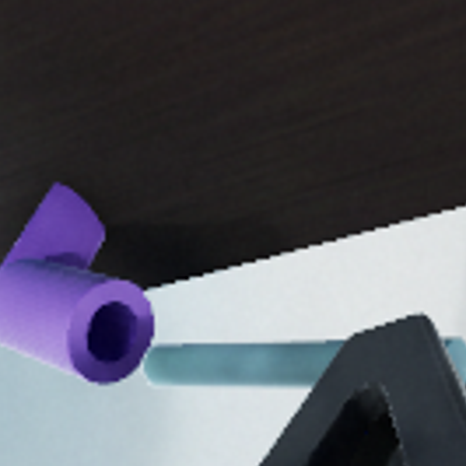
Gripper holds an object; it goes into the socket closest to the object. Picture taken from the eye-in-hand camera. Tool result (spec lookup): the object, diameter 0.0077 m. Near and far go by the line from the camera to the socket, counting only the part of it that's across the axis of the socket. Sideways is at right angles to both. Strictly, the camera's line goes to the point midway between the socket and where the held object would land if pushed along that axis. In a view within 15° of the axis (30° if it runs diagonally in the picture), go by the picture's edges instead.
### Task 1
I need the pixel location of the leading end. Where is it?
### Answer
(156, 365)

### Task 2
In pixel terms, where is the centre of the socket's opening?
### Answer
(112, 331)

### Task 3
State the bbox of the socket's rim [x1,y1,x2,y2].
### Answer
[86, 301, 137, 362]

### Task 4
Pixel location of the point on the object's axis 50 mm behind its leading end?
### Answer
(364, 364)

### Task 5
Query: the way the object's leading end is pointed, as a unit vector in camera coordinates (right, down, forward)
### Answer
[-0.74, 0.24, 0.63]

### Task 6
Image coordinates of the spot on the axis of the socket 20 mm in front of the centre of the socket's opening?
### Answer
(167, 349)

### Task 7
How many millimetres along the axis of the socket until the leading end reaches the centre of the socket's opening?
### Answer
10.7 mm

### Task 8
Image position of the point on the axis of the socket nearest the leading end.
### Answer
(140, 341)

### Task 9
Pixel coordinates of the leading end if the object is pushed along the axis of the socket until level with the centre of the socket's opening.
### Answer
(128, 355)

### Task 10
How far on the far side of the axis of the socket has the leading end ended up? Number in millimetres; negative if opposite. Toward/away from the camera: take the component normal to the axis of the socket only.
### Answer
5.3

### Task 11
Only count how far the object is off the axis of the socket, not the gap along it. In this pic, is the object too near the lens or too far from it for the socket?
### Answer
Too far

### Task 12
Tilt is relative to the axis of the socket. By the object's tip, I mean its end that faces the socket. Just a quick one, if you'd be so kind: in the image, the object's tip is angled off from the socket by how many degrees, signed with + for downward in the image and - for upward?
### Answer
+12.1°

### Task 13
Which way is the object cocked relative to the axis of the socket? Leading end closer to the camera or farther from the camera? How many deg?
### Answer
closer, 5.5°

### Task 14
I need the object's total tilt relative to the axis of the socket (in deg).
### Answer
13.3°
